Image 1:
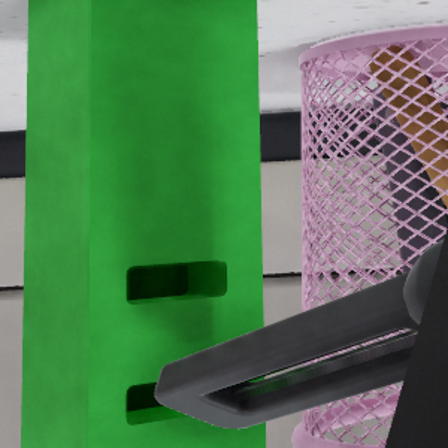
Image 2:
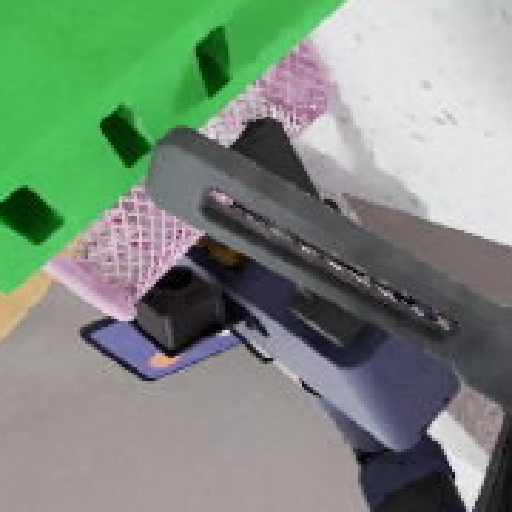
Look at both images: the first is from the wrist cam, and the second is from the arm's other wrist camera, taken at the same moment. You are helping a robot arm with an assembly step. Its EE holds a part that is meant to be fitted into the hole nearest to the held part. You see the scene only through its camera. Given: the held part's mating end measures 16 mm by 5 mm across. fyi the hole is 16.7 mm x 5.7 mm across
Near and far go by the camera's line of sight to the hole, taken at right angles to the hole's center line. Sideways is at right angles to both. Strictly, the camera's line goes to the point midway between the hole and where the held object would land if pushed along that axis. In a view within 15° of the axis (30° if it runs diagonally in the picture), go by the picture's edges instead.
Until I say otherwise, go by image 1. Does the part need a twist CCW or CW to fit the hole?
It needs a 26° twist CCW.
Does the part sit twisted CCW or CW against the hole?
It sits twisted 26° CW.
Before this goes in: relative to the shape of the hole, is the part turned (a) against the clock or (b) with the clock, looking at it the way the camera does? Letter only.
b
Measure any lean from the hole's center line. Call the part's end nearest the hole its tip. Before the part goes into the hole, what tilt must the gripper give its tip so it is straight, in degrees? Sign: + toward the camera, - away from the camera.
-3°
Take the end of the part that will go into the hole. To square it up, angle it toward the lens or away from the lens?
Away from the lens
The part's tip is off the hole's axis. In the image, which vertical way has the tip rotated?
Down
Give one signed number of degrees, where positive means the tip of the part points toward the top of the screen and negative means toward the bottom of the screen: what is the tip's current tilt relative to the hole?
-15
